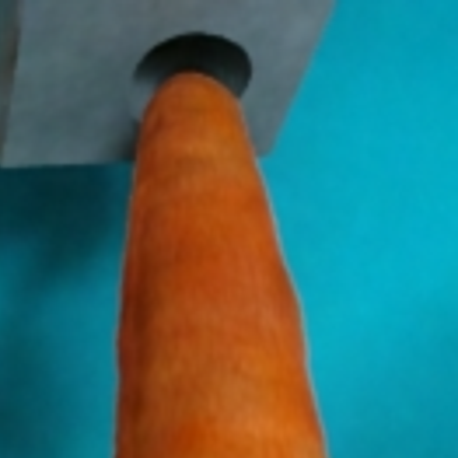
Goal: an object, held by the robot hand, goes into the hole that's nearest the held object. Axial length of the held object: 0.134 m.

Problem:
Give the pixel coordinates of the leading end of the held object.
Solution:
(188, 83)
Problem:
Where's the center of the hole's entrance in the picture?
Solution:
(189, 82)
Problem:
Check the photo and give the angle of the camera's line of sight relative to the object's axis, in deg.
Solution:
48.5
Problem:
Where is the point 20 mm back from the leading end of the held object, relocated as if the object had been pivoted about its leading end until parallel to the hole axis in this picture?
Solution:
(229, 254)
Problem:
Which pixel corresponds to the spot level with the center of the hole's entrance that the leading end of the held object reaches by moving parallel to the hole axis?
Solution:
(184, 66)
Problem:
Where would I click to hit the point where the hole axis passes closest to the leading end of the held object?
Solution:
(193, 100)
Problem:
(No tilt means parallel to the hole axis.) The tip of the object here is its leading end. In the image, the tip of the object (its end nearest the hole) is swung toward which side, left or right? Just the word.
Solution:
right
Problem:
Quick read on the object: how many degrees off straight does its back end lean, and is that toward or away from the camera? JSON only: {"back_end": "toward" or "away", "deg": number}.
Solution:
{"back_end": "toward", "deg": 2.4}
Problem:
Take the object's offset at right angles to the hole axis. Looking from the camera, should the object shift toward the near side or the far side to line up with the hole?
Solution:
Far side
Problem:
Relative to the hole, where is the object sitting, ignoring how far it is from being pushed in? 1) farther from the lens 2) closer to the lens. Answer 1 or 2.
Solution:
2
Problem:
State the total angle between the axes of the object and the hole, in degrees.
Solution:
9.0
